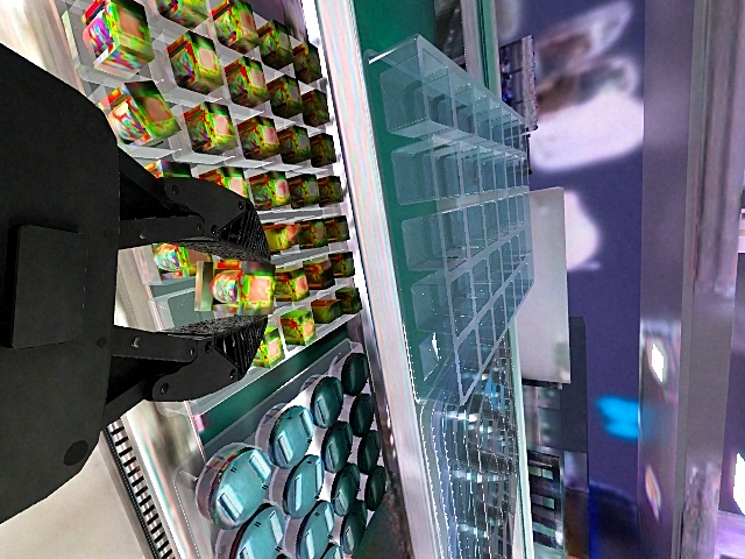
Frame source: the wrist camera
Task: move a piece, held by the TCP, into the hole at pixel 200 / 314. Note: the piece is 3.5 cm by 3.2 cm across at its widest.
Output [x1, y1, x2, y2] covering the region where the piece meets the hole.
[130, 170, 320, 360]
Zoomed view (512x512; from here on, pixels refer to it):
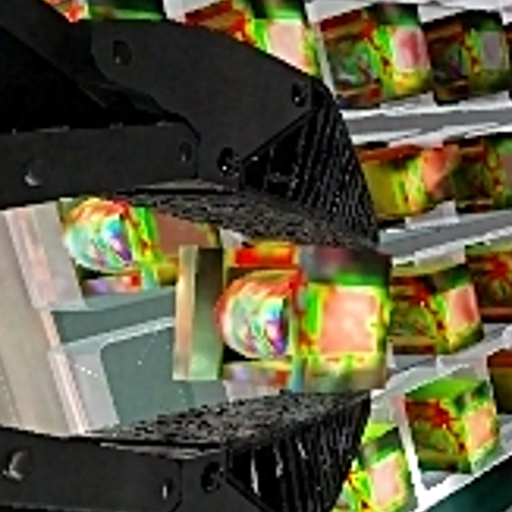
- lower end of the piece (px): [238, 313]
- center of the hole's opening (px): [188, 390]
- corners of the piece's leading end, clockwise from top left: [178, 259], [297, 268], [292, 361], [173, 363]
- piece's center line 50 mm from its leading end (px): [346, 319]
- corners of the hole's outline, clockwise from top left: [95, 344], [233, 306], [265, 429], [136, 484]
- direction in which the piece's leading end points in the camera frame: [-0.80, -0.02, 0.61]
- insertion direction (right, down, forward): [-0.87, 0.04, 0.50]
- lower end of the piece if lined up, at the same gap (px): [265, 392]
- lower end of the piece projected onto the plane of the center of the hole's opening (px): [161, 317]
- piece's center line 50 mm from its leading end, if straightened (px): [369, 306]

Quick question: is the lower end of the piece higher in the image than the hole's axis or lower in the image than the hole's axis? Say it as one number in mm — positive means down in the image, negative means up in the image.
-21.3

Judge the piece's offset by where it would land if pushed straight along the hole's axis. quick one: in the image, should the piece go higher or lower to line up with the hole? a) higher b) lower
b

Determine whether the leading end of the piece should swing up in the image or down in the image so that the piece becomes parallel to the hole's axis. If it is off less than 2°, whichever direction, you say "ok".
down

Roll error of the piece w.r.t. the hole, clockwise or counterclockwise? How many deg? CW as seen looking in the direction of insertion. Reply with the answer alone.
clockwise, 16°

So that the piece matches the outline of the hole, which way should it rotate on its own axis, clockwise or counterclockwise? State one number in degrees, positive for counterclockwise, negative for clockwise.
+16

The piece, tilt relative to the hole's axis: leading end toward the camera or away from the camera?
away

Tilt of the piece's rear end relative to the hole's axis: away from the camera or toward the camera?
toward

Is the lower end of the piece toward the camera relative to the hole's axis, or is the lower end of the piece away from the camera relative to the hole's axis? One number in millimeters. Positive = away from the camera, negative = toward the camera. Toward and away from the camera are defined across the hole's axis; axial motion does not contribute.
-8.2

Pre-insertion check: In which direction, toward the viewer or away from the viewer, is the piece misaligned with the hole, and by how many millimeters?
Toward the viewer, 8.2 mm
